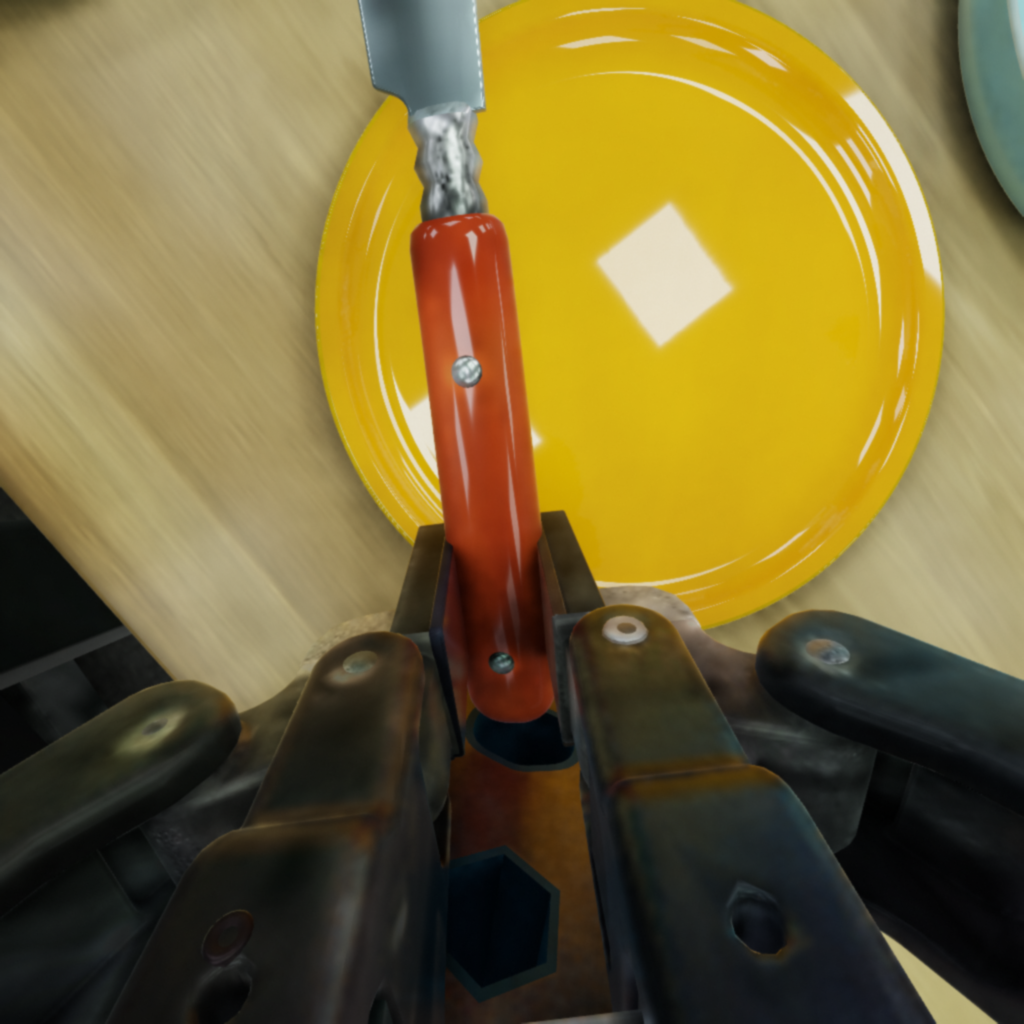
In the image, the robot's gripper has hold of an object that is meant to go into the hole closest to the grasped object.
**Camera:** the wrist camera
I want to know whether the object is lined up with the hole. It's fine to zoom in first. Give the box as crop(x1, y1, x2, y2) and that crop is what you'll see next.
crop(350, 450, 720, 820)
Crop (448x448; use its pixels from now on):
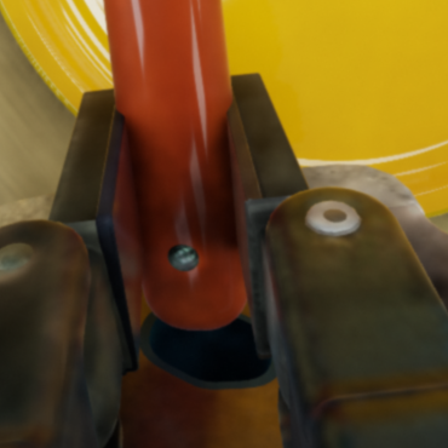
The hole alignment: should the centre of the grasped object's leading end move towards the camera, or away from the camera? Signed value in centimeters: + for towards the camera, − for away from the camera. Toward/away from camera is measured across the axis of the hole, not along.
0.20
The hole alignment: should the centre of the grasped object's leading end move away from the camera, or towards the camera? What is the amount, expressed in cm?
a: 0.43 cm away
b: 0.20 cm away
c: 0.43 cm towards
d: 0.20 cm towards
d
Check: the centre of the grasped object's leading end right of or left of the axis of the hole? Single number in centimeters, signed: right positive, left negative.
-0.22
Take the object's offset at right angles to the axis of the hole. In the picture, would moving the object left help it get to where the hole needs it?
No
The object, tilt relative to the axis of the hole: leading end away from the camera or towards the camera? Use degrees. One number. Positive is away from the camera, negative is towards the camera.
4
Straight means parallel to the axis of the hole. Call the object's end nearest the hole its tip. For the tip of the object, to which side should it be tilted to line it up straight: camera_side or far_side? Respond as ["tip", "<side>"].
["tip", "camera_side"]
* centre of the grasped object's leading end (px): [201, 320]
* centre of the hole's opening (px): [210, 342]
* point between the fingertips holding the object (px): [180, 135]
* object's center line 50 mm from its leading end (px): [164, 26]
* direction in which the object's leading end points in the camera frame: [0.10, 0.94, 0.32]
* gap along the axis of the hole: 0.22 cm
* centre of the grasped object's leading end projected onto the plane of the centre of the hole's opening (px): [199, 331]
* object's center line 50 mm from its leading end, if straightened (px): [246, 24]
